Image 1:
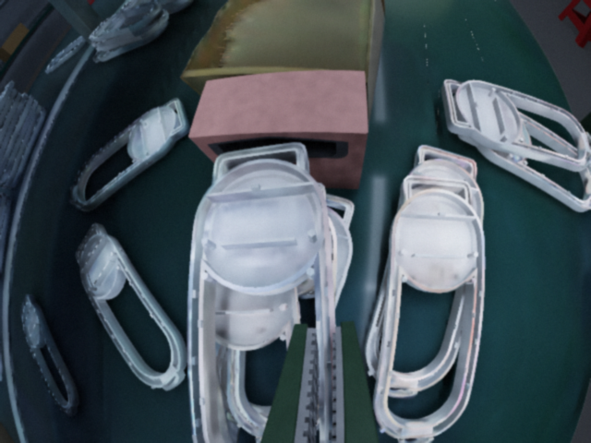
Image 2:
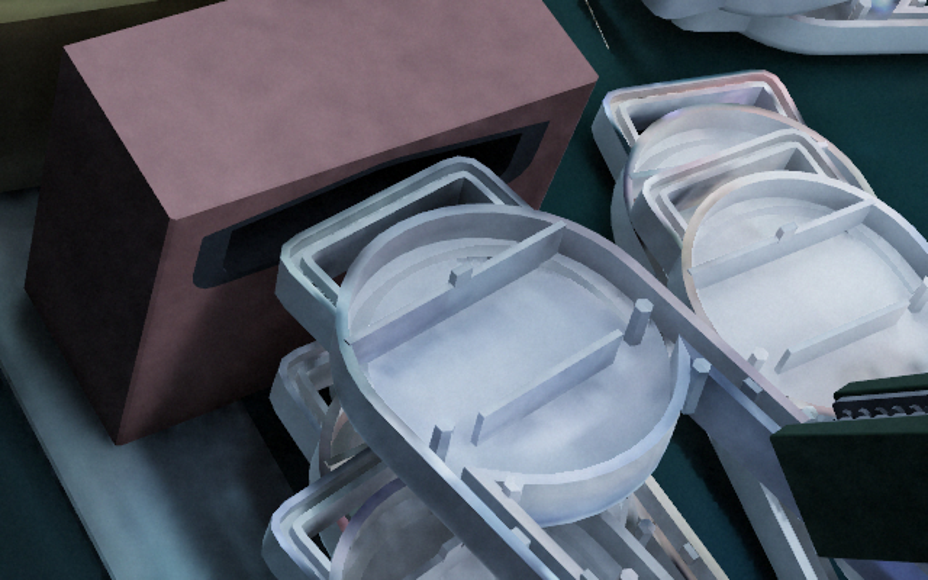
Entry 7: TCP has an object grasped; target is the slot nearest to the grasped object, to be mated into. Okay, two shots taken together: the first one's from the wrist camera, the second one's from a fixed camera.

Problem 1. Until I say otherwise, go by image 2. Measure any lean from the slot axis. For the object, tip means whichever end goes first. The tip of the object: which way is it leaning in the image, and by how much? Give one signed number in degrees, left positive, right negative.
11°
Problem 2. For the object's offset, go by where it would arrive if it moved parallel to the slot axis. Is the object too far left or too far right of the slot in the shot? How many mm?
Left, 3.5 mm
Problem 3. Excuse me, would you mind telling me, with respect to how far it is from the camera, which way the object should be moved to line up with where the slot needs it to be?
Farther from the camera
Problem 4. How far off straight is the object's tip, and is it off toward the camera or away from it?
2°, away from the camera
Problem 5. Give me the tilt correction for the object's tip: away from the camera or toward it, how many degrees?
Toward the camera, 2°
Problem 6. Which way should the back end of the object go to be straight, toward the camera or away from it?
Away from the camera, by 2°.
